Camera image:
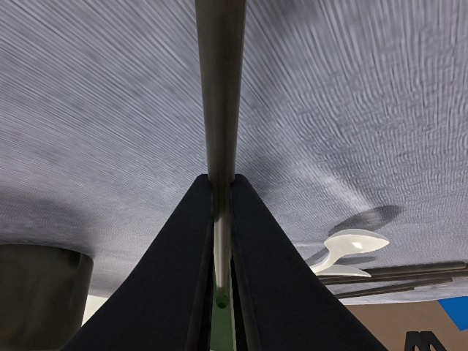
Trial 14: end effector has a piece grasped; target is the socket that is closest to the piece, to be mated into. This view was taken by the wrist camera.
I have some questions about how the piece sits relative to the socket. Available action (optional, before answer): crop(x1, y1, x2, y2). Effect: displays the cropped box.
crop(170, 250, 270, 350)
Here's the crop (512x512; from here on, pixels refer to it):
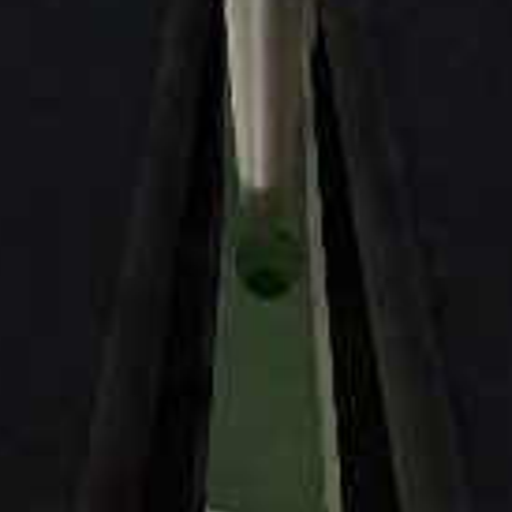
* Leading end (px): (266, 205)
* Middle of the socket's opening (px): (268, 261)
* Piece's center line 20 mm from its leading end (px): (265, 139)
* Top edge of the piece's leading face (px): (266, 180)
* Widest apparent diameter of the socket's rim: 73 px
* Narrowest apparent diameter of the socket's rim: 66 px
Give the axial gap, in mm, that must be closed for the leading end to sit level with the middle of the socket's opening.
Hard to tell when looking along the axis: about 0 to 14 mm. A look from the side would settle it.
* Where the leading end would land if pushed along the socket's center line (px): (265, 210)
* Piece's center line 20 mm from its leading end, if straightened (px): (269, 167)
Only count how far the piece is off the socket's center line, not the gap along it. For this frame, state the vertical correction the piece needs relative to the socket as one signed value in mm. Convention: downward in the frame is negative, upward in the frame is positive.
-4.3 mm
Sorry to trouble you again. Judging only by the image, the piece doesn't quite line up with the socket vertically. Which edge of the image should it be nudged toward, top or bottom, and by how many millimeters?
Bottom, 4.3 mm
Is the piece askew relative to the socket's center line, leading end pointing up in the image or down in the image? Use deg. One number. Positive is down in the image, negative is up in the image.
6
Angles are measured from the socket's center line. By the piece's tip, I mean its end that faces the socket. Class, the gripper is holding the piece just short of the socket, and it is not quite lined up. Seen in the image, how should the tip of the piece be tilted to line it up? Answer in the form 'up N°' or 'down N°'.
up 6°
